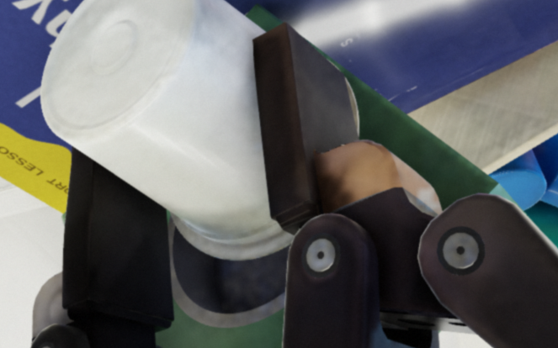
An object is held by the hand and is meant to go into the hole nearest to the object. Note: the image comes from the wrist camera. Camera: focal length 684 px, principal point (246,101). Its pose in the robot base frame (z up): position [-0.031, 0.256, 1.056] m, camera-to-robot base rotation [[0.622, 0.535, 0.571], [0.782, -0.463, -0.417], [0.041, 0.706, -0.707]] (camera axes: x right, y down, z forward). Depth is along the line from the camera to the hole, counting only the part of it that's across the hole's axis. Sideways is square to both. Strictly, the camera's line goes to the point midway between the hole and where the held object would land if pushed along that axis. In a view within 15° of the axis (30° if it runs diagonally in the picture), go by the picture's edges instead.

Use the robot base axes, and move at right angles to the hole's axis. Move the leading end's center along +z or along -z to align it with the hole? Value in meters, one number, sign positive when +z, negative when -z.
0.0029

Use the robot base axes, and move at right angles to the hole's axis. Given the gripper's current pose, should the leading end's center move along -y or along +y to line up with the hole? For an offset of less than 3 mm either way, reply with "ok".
-y

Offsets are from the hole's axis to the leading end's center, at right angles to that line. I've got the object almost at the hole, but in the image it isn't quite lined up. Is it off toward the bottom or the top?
top

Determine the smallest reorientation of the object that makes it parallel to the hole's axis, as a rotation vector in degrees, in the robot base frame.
[0, -9, 4]

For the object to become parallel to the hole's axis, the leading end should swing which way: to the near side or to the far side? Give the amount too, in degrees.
9° to the near side

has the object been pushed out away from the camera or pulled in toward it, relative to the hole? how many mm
pulled in toward the camera, 4.4 mm

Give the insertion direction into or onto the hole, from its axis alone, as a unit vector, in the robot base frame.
[1.00, 0.00, 0.00]

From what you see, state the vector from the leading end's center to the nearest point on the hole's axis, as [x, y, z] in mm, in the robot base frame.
[0.0, -11.4, 2.9]

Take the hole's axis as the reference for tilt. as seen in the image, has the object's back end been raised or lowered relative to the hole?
it's been lowered.

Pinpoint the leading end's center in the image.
(255,148)

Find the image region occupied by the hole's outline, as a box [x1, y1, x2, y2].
[172, 113, 345, 313]

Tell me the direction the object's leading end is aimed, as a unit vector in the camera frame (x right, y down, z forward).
[0.56, 0.45, 0.70]

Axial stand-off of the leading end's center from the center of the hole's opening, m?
0.0134 m

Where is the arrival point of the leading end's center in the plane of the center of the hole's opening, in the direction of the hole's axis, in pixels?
(290,176)
